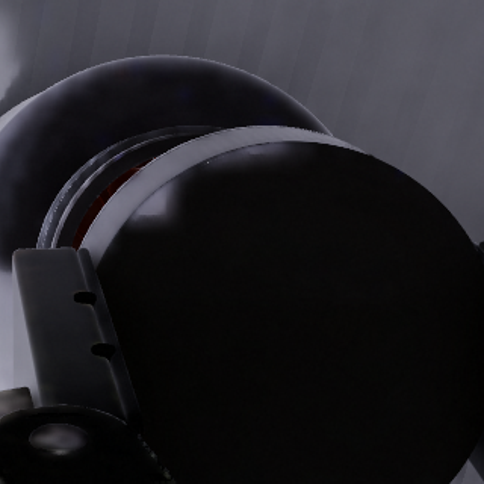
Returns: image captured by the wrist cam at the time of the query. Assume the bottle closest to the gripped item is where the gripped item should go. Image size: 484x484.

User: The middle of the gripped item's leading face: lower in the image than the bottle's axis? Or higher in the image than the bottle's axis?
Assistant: Lower

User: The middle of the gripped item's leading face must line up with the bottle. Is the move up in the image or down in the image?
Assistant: Up

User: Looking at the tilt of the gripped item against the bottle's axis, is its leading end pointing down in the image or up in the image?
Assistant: Up

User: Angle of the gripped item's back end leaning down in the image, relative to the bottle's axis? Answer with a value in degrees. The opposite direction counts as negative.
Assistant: 7.3

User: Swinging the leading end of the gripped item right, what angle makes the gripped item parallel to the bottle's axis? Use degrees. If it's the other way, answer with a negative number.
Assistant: 1.0

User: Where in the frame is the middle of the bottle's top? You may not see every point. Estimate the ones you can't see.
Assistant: (202, 285)

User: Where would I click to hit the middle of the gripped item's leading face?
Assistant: (263, 325)

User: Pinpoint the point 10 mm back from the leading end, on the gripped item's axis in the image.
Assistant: (287, 349)

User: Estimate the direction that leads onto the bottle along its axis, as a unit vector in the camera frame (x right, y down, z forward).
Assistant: [0.02, 0.07, 1.00]

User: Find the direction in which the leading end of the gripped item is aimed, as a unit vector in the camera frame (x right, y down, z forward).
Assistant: [0.00, -0.06, 1.00]

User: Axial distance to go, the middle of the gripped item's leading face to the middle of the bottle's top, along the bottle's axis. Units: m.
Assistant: Can't tell exactly when looking along the axis: roughly 0.0220 to 0.0430 m. A look from the side would settle it.

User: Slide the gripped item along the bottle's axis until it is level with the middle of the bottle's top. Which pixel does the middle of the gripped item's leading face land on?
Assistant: (215, 304)

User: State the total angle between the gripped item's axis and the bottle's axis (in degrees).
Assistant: 7.4 degrees
